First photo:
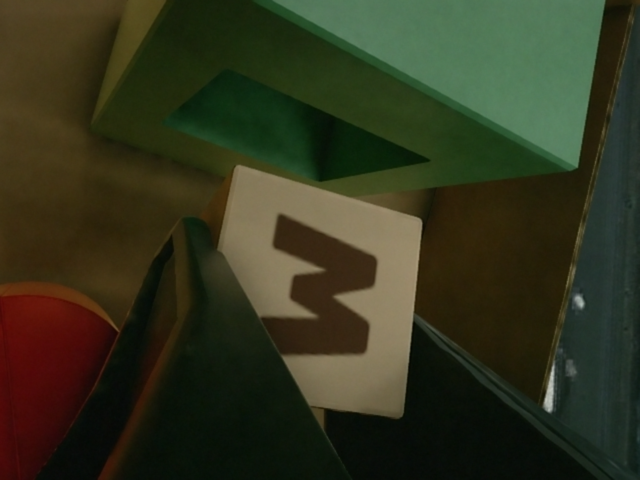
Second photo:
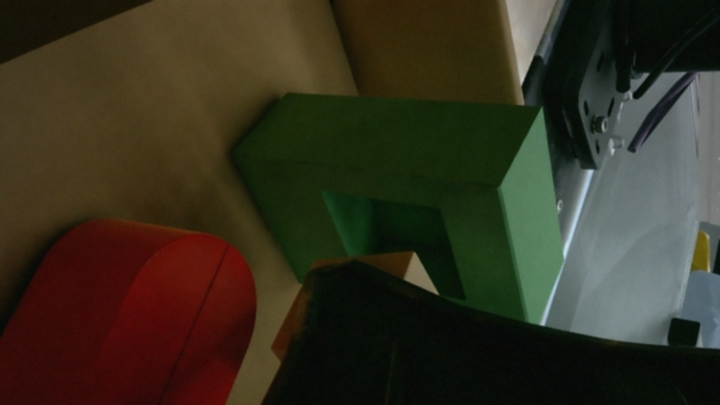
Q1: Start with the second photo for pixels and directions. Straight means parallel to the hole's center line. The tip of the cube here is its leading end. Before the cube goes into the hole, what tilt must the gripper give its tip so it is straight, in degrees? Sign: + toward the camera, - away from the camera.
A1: +6°
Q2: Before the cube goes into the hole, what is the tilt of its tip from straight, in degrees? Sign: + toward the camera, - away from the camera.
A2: -6°
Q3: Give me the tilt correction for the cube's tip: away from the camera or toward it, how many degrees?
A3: Toward the camera, 6°
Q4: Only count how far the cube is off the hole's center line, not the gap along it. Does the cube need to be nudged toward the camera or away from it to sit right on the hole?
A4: Toward it
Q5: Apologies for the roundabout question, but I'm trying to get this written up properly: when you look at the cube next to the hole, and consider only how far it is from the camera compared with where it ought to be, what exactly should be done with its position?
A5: Move it closer to the camera
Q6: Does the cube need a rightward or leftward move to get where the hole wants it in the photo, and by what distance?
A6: Leftward, 4.7 mm
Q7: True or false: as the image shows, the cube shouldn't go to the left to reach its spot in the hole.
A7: False
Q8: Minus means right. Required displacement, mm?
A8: 4.7 mm
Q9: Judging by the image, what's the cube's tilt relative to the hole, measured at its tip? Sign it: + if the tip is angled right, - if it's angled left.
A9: -7°
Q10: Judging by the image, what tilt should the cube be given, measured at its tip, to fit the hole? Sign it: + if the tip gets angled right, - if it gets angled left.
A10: 7°
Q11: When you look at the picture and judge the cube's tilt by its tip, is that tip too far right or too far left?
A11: The tip is too far left.
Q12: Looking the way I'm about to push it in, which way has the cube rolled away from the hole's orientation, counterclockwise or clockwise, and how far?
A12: Counterclockwise, 10°.
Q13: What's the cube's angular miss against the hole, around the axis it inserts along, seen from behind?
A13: 10 degrees counterclockwise
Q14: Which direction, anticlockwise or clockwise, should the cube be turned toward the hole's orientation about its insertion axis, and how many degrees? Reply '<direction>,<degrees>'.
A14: clockwise,10
